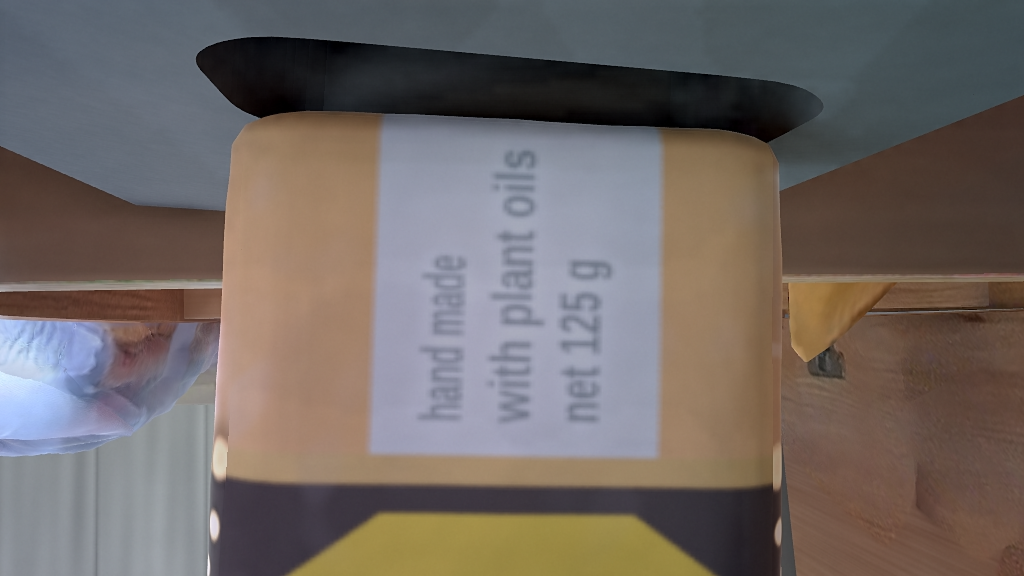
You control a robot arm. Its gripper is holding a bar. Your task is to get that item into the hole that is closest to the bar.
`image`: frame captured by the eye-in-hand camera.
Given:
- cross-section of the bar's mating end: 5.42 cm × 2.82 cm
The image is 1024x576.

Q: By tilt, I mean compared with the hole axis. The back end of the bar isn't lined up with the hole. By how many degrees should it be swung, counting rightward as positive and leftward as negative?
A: -2°
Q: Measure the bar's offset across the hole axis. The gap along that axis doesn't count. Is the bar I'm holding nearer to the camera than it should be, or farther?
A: It's farther than it should be.
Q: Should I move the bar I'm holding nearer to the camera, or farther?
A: I should move it nearer.
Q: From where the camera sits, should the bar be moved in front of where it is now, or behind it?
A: in front
